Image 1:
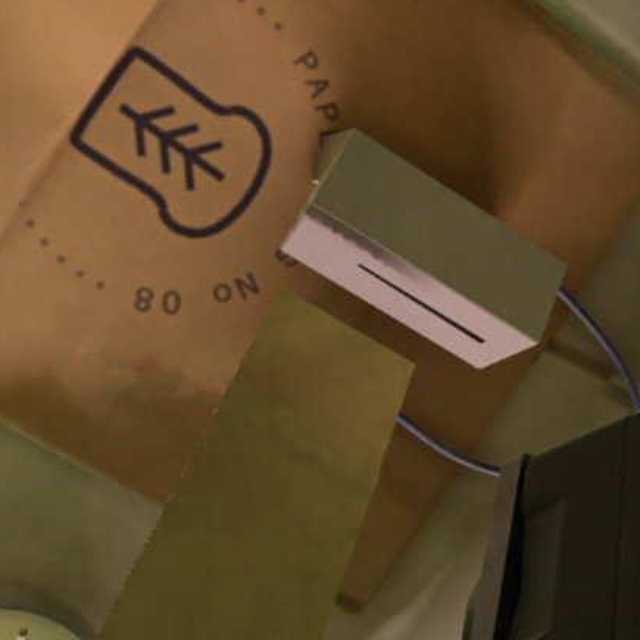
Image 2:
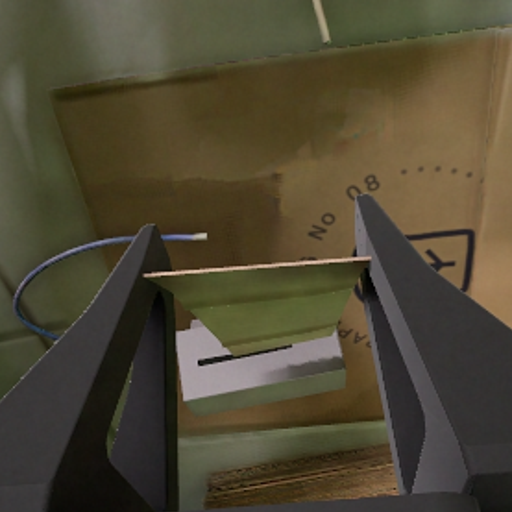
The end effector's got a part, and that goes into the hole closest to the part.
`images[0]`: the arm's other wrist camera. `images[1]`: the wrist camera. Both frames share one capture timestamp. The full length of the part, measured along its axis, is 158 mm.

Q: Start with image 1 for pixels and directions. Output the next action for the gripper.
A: Tilt the part's tail end 4° to the left and 15° further from the camera, pivoting on its leading end. Shift the part 0.017 m to the right and 0.013 m further from the camera. Then guide it straight in.
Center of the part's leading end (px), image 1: (348, 326)
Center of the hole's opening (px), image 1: (421, 304)
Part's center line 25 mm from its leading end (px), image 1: (319, 396)
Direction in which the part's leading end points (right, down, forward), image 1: [0.28, -0.68, 0.68]
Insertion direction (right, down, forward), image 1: [0.40, -0.79, 0.46]
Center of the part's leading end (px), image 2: (282, 345)
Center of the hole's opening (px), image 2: (244, 353)
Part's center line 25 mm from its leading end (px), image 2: (280, 339)
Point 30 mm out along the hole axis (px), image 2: (235, 330)
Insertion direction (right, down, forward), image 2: [0.16, 0.35, 0.92]
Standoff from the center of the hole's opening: 0.022 m
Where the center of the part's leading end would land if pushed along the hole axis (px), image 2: (286, 362)
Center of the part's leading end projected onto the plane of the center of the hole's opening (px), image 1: (380, 263)

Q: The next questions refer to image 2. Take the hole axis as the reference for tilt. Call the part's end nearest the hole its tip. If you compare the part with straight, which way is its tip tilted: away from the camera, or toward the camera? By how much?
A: Away from the camera, 15 degrees

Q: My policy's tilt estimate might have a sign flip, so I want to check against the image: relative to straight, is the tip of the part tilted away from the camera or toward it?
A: The tip is tilted away from the camera.
